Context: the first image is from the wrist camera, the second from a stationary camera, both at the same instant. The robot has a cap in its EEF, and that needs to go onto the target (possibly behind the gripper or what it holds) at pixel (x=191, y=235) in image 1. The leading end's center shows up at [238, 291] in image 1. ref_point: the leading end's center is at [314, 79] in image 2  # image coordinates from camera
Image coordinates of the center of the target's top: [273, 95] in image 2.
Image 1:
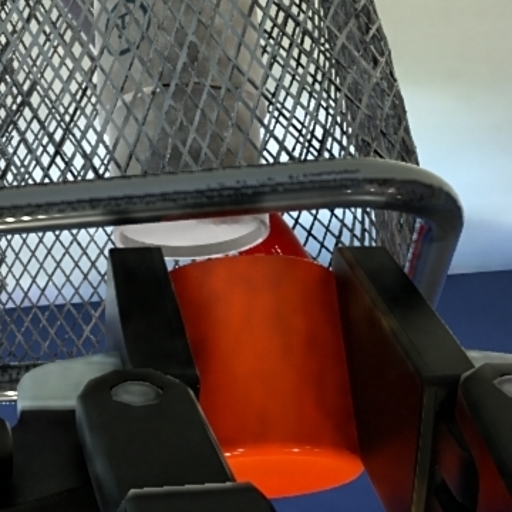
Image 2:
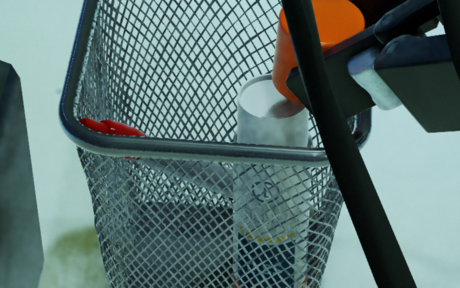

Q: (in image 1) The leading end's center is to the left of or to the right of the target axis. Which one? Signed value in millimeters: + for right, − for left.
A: 6.1

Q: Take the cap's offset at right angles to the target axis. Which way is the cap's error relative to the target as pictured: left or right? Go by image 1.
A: Right

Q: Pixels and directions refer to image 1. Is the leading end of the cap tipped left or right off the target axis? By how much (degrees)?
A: Left, 1°

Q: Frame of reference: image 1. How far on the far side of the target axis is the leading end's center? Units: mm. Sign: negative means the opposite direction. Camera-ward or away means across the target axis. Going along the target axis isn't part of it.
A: -13.4

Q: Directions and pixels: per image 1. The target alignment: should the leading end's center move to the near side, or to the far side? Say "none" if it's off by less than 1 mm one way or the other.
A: Far side

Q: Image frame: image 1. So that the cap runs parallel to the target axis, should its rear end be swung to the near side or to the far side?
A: Far side

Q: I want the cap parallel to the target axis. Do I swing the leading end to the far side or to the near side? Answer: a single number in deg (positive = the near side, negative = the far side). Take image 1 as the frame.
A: 4

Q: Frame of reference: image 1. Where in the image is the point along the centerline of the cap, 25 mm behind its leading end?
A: [259, 476]

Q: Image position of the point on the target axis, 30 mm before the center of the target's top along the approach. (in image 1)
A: [206, 436]

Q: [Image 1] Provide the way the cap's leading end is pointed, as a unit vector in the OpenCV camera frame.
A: [-0.02, -0.87, 0.49]

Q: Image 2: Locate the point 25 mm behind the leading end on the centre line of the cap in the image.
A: [322, 18]

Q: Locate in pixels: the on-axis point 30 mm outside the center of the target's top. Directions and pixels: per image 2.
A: [275, 22]

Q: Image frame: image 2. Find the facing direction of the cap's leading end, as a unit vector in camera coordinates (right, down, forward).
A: [-0.07, 0.73, 0.68]

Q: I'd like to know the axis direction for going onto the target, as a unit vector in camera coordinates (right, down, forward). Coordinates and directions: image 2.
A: [0.00, 0.75, 0.66]

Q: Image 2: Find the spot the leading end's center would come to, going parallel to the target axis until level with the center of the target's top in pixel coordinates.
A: [312, 110]

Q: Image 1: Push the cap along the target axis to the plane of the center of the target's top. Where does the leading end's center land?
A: [230, 201]

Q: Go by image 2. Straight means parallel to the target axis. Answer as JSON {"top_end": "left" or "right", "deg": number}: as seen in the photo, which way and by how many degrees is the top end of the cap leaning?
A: {"top_end": "right", "deg": 4}

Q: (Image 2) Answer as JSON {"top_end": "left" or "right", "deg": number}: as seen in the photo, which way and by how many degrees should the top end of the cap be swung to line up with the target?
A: {"top_end": "left", "deg": 4}
